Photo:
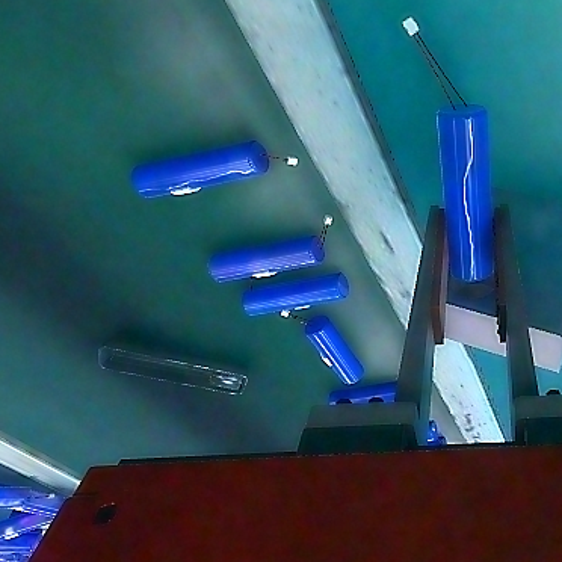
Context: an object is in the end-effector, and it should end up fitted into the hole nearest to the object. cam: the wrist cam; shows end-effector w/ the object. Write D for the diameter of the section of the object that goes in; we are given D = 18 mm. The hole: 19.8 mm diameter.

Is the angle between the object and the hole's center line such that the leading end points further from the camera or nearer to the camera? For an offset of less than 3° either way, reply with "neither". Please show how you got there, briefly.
If it were straight, the object would be seen about 44° from end-on
It's seen about 60° from end-on
Its rear end leans 60 - 44 = 16° further from the camera, so its leading end points nearer to the camera
So: Nearer

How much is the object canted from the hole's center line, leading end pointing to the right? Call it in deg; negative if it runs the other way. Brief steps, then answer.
Leading end at (472, 271)
50 mm back along its center line: (464, 155)
If it were straight, that would be at (462, 172)
The difference has a component of 3.6 px to the right
At about 2.8 px/mm, that's 3.6 / 2.8 = 1.3 mm
Its rear end leans asin(1.3 / 50) = 1° that way, so its leading end points to the left
So: -1

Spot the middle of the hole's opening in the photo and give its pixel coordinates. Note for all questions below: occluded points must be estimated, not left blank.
(474, 280)

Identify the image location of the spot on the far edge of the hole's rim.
(472, 263)

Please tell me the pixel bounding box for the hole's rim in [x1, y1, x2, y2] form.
[450, 263, 497, 298]

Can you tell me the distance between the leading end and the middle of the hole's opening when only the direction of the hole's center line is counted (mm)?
5.1 mm

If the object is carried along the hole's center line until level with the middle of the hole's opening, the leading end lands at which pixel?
(473, 279)

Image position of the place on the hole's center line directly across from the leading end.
(473, 272)
